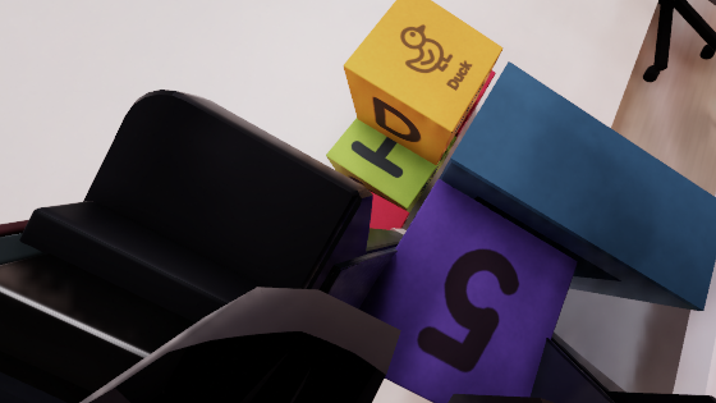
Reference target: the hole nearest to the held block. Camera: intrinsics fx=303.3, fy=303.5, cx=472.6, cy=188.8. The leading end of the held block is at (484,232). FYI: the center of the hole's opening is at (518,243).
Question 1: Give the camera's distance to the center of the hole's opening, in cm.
11.6 cm
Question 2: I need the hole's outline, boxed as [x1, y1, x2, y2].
[448, 195, 622, 281]
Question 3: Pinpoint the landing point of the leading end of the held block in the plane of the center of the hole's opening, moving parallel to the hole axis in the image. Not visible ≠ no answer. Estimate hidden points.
(487,227)
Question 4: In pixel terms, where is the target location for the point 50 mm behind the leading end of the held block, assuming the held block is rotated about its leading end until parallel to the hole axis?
(415,368)
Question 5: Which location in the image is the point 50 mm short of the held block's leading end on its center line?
(416,371)
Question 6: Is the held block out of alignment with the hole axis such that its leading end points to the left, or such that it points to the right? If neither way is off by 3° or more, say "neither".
neither
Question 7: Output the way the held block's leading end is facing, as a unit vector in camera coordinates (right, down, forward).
[0.44, -0.81, 0.38]
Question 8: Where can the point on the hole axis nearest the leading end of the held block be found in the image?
(516,249)
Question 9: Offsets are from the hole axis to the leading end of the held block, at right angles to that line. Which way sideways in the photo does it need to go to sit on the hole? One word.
right
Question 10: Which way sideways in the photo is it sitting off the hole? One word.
left
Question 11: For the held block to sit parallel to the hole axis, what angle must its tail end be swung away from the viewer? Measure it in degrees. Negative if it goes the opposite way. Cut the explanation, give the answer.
4
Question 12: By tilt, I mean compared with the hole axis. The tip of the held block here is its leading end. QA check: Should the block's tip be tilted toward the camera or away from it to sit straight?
The tip should be tilted 4° toward the camera.
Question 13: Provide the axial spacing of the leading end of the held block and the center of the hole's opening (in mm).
2.3 mm
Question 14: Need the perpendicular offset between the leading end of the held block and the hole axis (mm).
13.1 mm
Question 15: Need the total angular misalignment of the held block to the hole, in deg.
4°
